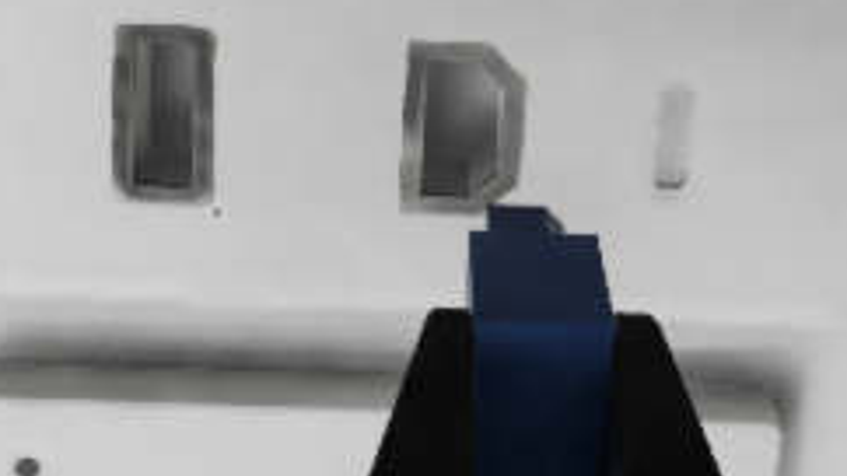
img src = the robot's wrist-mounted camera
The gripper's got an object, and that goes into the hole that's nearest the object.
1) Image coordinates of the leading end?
(520, 280)
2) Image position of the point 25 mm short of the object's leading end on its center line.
(534, 421)
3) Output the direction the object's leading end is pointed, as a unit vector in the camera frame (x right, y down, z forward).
[-0.08, -0.28, 0.96]
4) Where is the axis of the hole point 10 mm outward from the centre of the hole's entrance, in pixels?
(463, 163)
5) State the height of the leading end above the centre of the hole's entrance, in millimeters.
39 mm
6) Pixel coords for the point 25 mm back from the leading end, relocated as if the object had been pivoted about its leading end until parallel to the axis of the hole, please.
(533, 420)
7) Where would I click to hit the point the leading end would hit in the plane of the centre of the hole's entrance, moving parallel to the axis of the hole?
(507, 131)
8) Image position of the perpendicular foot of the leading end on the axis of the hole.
(465, 279)
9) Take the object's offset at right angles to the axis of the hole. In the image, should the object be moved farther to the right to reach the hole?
No
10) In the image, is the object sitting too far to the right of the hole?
Yes
